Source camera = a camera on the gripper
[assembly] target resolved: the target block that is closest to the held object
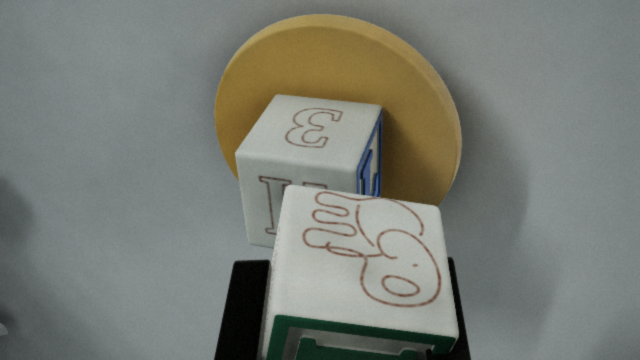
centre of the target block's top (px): (297, 210)
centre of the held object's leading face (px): (348, 244)
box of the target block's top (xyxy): [232, 151, 357, 265]
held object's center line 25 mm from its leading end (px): (348, 349)
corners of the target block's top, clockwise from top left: (232, 151), (356, 168), (357, 265), (246, 246)
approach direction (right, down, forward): [0.28, -0.58, 0.77]
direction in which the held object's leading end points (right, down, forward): [0.03, -0.66, 0.75]
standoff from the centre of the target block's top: 19.2 mm
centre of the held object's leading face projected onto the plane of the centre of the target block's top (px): (369, 189)
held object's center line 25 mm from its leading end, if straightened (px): (313, 337)

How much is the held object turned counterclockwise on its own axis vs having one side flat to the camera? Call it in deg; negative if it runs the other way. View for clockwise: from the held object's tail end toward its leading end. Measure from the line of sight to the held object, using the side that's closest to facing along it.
-11

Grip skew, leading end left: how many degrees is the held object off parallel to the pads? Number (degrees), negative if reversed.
0

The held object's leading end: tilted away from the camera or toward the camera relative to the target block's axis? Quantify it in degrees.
0 degrees

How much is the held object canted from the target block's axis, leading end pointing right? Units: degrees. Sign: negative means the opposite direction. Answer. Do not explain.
-15

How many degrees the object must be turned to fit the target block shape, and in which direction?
13° counterclockwise

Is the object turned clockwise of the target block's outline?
Yes.

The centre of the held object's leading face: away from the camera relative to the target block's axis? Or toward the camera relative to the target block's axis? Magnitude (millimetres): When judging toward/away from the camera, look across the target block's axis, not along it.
toward, 15.2 mm

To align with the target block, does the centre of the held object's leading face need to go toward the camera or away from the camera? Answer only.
away
